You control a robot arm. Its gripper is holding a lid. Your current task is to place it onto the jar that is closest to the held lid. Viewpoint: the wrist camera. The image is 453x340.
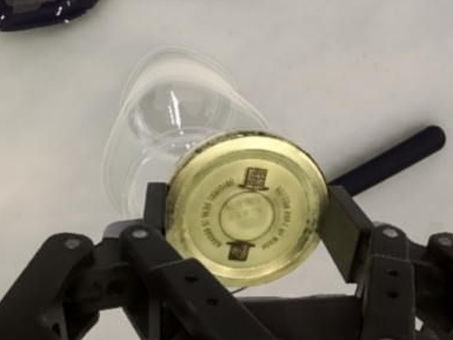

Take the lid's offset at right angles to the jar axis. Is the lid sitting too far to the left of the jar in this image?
No
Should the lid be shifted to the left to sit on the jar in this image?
Yes
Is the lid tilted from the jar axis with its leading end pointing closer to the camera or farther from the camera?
Farther
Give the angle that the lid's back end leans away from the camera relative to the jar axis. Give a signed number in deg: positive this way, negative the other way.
-3
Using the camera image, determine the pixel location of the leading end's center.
(244, 205)
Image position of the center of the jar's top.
(194, 208)
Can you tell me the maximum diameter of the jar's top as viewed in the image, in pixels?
143 px
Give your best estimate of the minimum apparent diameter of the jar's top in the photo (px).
124 px
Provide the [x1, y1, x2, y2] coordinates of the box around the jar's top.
[122, 140, 264, 266]
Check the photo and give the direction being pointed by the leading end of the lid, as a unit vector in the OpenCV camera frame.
[0.03, -0.36, 0.93]
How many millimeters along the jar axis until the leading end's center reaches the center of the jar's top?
6.6 mm
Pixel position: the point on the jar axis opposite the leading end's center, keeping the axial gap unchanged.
(195, 216)
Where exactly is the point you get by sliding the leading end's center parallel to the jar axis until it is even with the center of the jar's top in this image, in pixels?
(241, 198)
